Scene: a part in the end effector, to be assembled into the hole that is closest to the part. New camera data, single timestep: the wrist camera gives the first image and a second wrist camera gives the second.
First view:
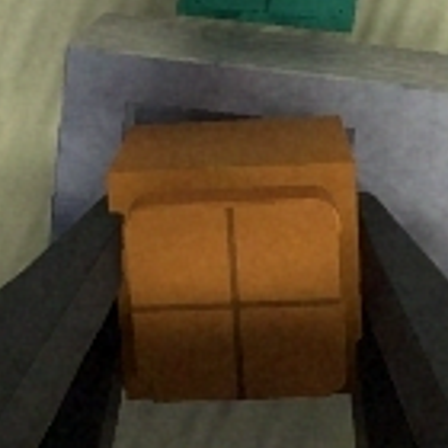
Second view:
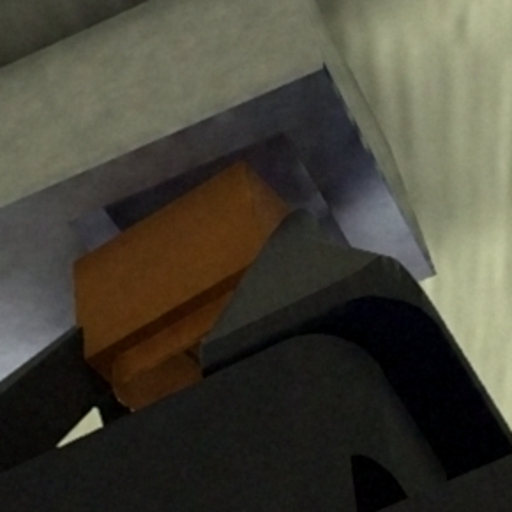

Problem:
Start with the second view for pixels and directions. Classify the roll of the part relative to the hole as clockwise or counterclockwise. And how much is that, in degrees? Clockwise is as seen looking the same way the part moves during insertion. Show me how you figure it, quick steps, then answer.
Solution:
Across its leading end, its midline runs from (134, 314) to (300, 218)
Matched to the hole, that would run from (125, 305) to (309, 229)
So it's rolled about 10° counterclockwise
=> Counterclockwise, 10 degrees
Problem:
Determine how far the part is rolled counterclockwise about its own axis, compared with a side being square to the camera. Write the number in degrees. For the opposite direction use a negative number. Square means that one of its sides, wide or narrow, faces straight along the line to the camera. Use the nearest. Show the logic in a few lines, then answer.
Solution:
Across its leading end, its midline runs from (134, 314) to (300, 218)
Square to the camera, that would run from (115, 285) to (316, 249)
So it's rolled about 28° counterclockwise
=> 28
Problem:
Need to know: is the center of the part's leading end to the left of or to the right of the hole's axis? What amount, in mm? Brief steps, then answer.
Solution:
Leading end at (216, 267), hole at (222, 248)
Gap along the axis ≈ 1.7 mm
Pushed straight in, it lands at (214, 259)
Its miss has a component of 9.4 px left
Scale that way ≈ 6.42 px/mm
Offset = 9.4 / 6.42 = 1.5 mm
=> Left, 1.5 mm
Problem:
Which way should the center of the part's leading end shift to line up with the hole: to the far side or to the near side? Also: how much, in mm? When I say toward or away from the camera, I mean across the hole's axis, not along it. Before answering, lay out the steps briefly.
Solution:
The second view: leading end at (216, 267), hole at (222, 248)
The first view: leading end at (241, 220), hole at (226, 224)
Let g be the gap along the axis, d the offset away from the second view's camera, and s the offset to the right in the second view
s ≈ -1.5 mm
In the second view it looks 2.8 mm out along the axis: 0.75 g + 0.67 d = 2.8
In the first view it looks -0.8 mm out along the axis: 0.4 g - 0.86 d - 0.31 s = -0.8
Solving: g = 1.7 mm, d = 2.3 mm
=> Near side, 2.3 mm
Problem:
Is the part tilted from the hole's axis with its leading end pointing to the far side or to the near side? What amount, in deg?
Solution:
Far side, 2 degrees
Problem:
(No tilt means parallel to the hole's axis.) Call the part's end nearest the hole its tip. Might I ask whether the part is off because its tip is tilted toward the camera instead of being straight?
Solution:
No
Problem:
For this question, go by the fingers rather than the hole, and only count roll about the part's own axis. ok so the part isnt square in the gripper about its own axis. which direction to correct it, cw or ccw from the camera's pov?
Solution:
cw
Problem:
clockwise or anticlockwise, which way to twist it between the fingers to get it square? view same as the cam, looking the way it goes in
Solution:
clockwise
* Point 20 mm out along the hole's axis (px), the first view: (221, 289)
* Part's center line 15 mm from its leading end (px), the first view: (238, 269)
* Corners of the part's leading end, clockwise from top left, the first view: (130, 125), (340, 115), (348, 312), (146, 319)
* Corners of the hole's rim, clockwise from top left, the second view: (66, 222), (282, 130), (366, 272), (169, 350)
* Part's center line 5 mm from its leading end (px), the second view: (220, 292)
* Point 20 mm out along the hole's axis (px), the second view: (241, 352)
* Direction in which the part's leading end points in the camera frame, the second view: [-0.11, -0.58, 0.81]
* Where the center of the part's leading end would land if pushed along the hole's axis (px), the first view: (241, 215)
